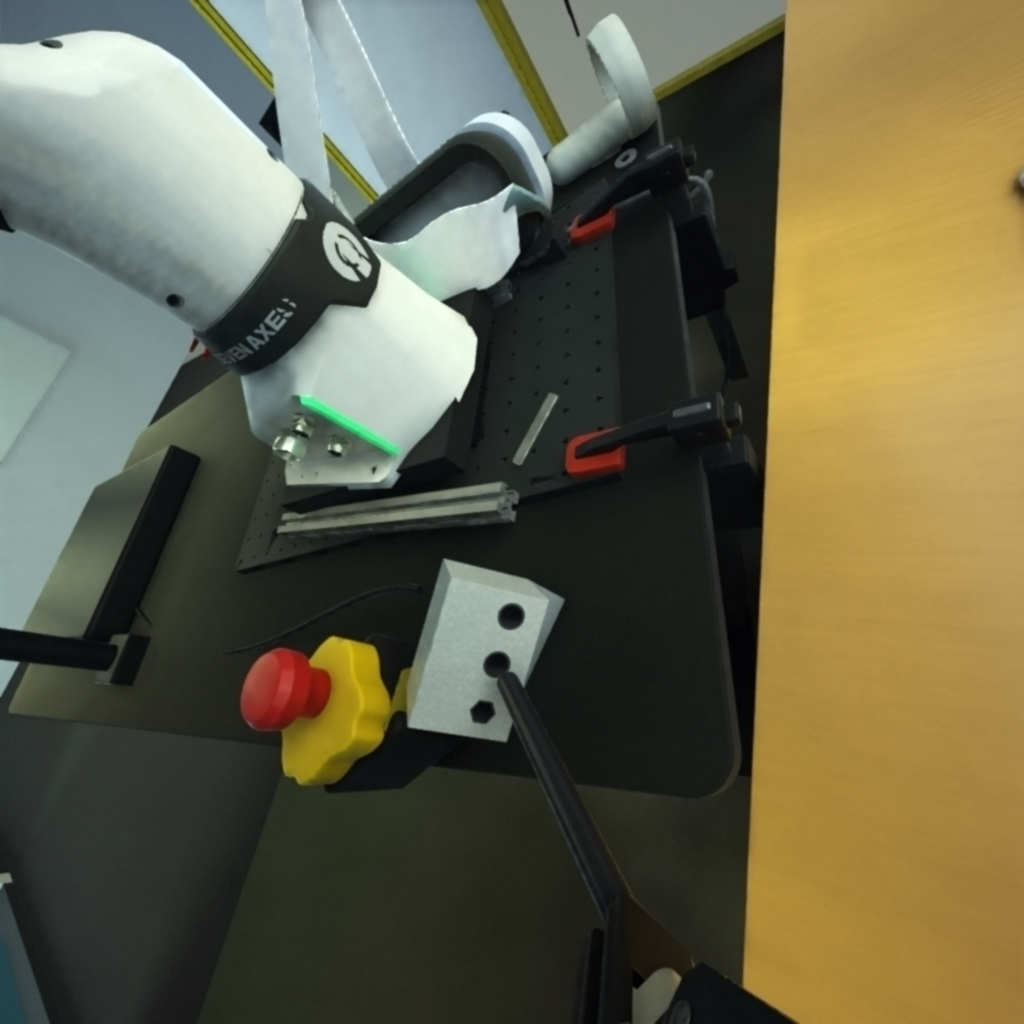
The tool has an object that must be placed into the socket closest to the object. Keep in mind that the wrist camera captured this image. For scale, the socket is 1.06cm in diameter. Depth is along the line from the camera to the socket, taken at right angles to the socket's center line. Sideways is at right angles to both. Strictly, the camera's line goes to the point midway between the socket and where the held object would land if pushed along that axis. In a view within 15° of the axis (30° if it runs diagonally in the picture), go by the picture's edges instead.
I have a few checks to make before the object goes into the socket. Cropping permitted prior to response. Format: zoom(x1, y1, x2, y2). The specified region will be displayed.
zoom(450, 620, 560, 730)
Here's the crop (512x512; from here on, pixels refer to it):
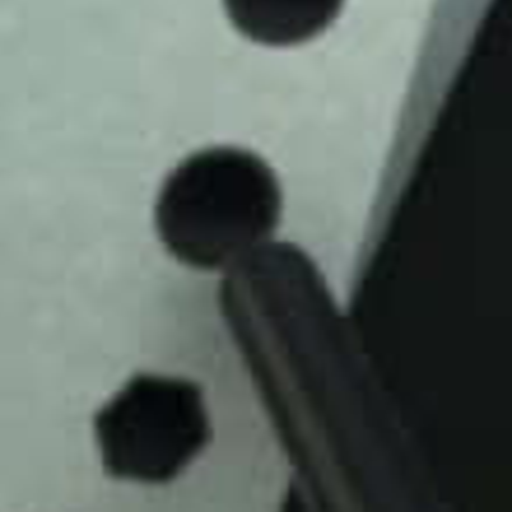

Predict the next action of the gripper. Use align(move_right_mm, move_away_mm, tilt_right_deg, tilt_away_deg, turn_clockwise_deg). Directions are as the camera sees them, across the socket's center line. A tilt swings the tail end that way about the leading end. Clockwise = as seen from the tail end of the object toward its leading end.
align(-1.0, -2.1, -1, -16, 0)
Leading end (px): x=259, y=269
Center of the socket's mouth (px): x=218, y=207
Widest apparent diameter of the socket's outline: 110 px
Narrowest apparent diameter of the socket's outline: 99 px
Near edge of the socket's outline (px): x=197, y=161
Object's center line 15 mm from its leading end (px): x=314, y=383
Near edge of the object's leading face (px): x=244, y=236
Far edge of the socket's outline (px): x=239, y=252
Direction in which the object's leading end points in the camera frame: [-0.34, -0.36, 0.87]
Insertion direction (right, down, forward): [-0.23, -0.12, 0.97]
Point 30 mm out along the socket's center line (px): x=287, y=358
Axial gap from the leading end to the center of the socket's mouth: 10.6 mm
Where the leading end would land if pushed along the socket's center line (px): x=236, y=220
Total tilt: 16.5°
